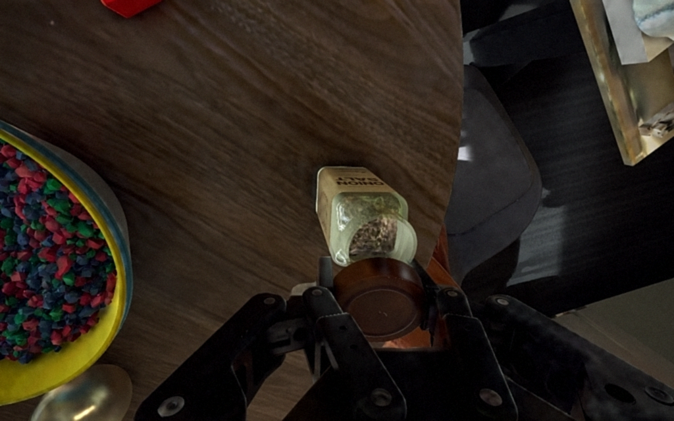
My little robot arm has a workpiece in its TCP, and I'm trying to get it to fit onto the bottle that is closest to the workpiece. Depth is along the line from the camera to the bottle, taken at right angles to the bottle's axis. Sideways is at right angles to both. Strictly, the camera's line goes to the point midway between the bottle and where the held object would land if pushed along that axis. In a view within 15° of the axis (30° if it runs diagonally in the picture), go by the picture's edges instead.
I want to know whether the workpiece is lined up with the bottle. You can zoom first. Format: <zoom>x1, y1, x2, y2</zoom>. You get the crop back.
<zoom>250, 170, 470, 390</zoom>
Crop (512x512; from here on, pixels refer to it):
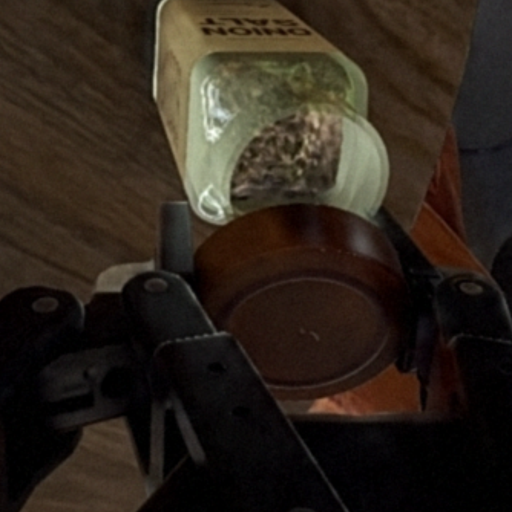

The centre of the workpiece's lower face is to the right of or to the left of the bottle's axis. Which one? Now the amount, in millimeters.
13.5 mm left

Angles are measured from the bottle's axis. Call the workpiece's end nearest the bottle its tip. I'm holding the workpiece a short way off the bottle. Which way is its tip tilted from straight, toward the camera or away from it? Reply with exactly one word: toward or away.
toward

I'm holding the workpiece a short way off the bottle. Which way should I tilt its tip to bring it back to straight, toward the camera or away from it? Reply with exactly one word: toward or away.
away

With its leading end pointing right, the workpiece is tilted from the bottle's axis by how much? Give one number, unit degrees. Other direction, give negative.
12

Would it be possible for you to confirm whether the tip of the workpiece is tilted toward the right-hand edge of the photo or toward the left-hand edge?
It is tilted toward the right-hand edge.

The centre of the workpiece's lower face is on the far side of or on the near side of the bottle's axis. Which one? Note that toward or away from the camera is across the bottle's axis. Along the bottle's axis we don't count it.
far side

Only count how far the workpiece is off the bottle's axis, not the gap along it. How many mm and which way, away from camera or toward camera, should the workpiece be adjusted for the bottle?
10.5 mm toward the camera.

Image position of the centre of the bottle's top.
(306, 184)

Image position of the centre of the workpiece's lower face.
(292, 285)

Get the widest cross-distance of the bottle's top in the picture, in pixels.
176

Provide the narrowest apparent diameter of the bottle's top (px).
147

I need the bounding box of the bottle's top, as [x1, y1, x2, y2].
[221, 103, 389, 260]

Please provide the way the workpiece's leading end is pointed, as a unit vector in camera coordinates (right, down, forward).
[-0.04, -0.53, 0.85]

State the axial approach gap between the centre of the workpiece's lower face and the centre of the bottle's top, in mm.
13.7

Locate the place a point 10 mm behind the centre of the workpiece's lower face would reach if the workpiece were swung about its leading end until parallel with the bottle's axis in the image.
(307, 315)

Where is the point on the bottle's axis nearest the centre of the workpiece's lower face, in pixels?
(328, 216)

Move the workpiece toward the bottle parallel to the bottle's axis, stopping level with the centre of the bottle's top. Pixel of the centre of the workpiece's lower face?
(273, 249)
